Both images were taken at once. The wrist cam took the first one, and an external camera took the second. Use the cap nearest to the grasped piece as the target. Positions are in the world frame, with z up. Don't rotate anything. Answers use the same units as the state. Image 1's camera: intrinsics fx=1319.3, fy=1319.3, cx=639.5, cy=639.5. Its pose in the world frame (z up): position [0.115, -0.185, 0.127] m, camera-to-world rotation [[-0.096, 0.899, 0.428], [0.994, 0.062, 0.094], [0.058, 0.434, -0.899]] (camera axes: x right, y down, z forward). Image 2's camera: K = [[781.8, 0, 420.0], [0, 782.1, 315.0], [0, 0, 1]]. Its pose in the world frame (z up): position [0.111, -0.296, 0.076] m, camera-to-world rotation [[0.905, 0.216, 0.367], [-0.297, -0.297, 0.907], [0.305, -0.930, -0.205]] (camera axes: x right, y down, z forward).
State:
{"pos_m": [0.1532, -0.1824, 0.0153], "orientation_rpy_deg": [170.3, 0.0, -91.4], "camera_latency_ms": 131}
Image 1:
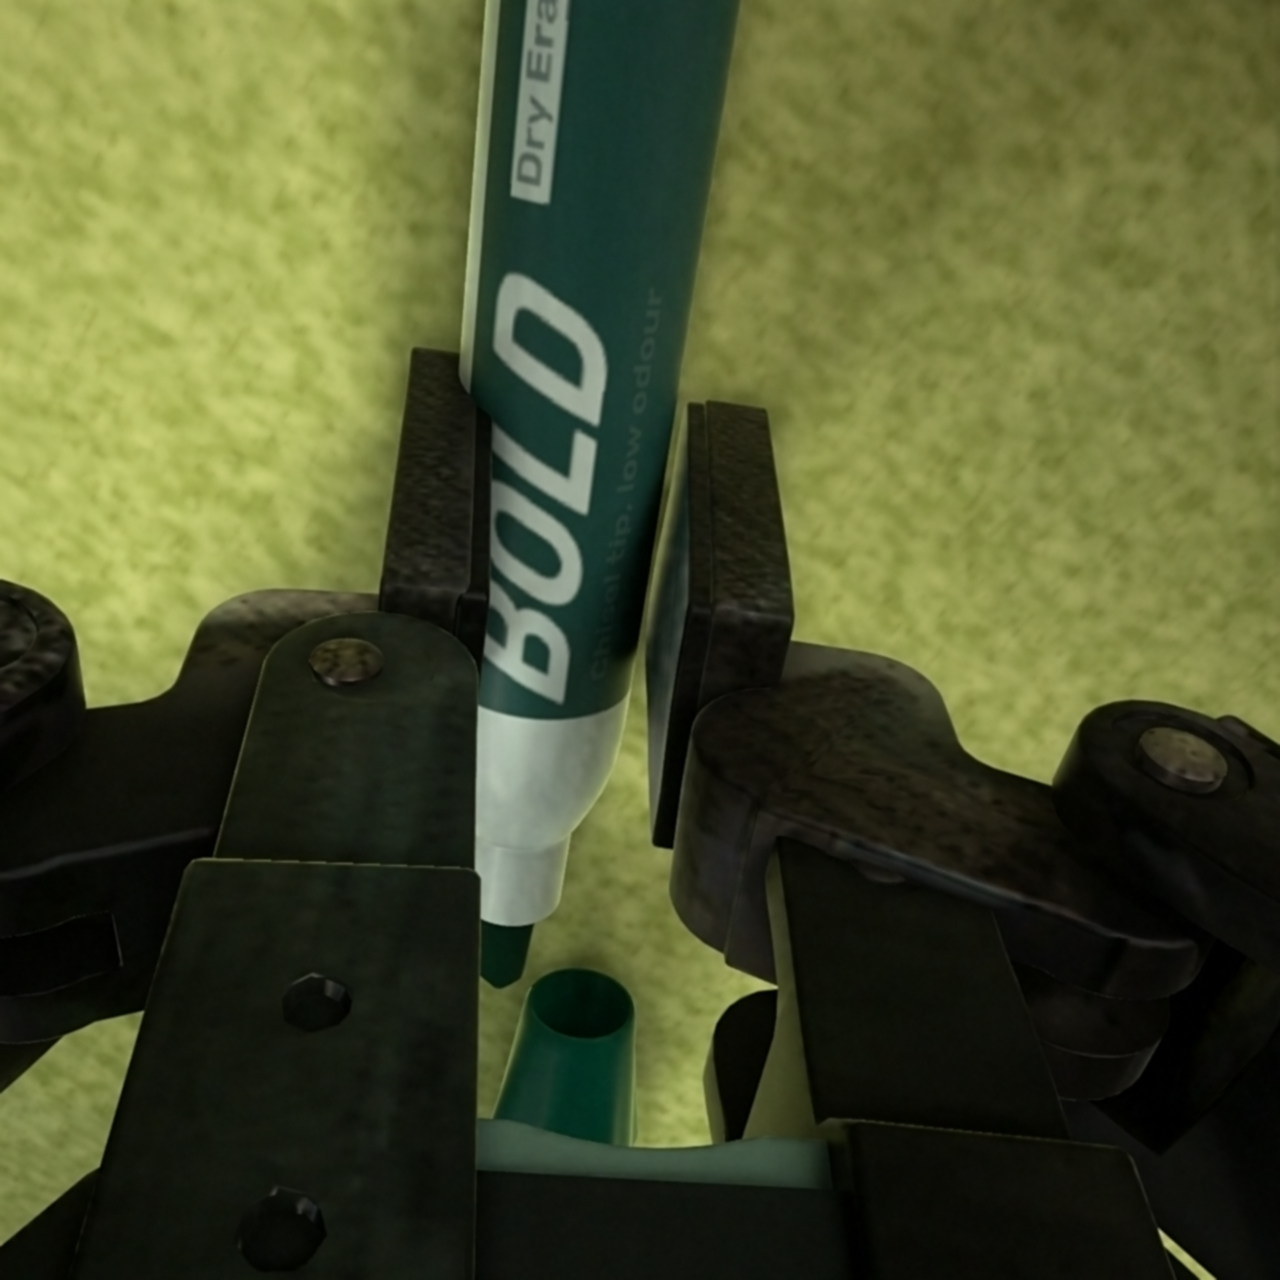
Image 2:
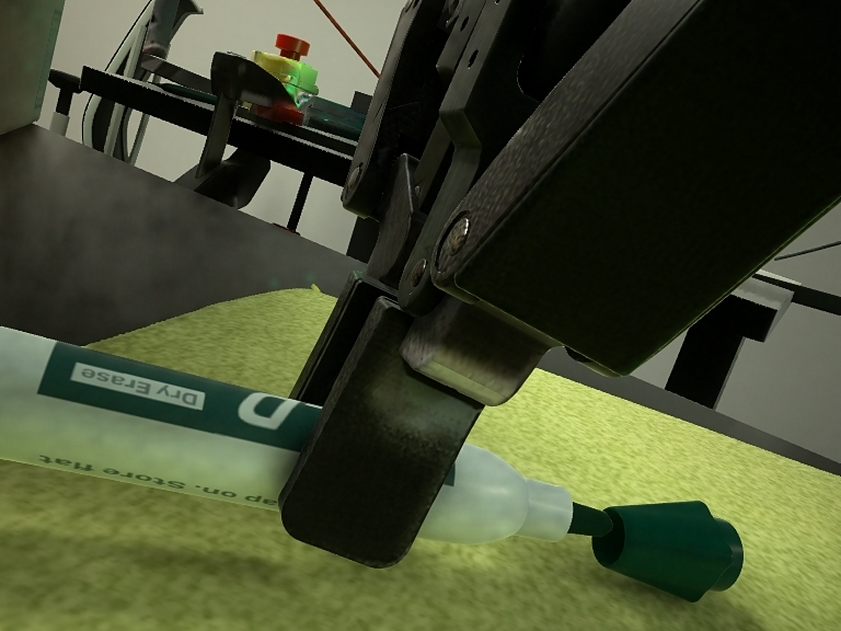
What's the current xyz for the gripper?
[0.1532, -0.1824, 0.0153]
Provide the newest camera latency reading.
131 ms
